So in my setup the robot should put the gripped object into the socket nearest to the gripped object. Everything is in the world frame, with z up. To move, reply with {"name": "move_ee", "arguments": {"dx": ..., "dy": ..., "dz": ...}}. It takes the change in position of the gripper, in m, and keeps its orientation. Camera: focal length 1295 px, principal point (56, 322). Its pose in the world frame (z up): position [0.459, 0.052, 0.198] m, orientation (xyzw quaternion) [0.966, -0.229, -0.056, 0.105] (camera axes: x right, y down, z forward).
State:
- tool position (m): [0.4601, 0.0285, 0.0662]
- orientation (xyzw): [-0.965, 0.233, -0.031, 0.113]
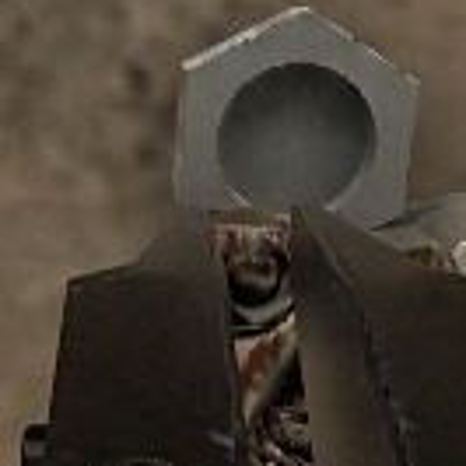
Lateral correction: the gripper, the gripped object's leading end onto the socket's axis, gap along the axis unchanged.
{"name": "move_ee", "arguments": {"dx": 0.0126, "dy": 0.0070, "dz": 0.0000}}
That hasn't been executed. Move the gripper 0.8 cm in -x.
{"name": "move_ee", "arguments": {"dx": -0.0080, "dy": 0.0000, "dz": 0.0000}}
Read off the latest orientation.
[-0.965, 0.233, -0.031, 0.113]
